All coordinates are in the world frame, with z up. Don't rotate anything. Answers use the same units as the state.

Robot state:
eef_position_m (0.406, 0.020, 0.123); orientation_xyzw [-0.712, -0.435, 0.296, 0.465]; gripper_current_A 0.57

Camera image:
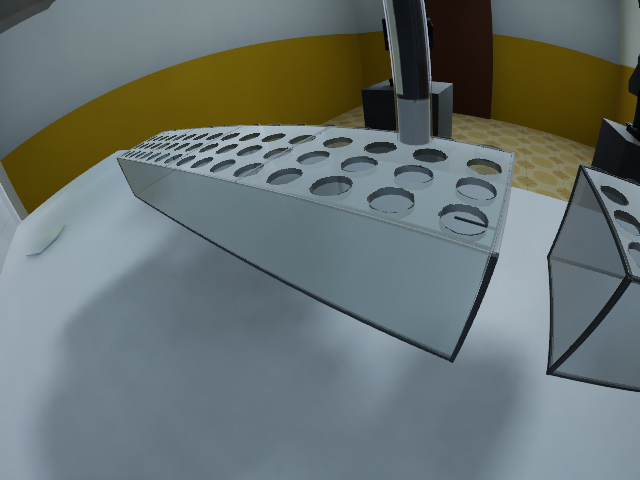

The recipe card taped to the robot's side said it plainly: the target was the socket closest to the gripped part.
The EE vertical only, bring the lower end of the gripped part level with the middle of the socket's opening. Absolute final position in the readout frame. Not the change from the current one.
(0.406, 0.020, 0.112)
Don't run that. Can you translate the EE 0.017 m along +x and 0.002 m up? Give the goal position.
(0.423, 0.020, 0.125)
